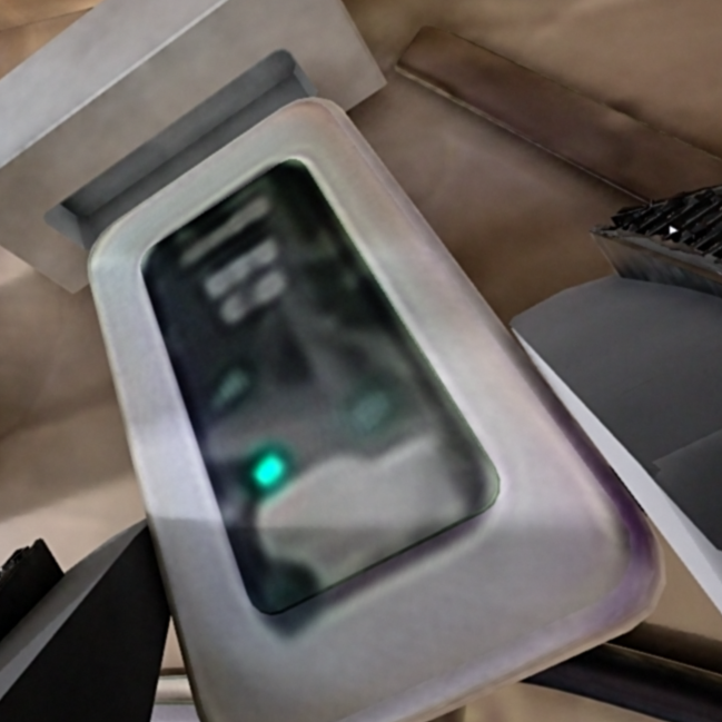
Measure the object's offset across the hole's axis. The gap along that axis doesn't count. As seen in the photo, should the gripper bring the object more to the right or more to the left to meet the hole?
It should bring it more to the left.
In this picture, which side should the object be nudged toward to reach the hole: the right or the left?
It should be nudged toward the left.
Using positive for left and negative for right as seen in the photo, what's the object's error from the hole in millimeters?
-3.8 mm
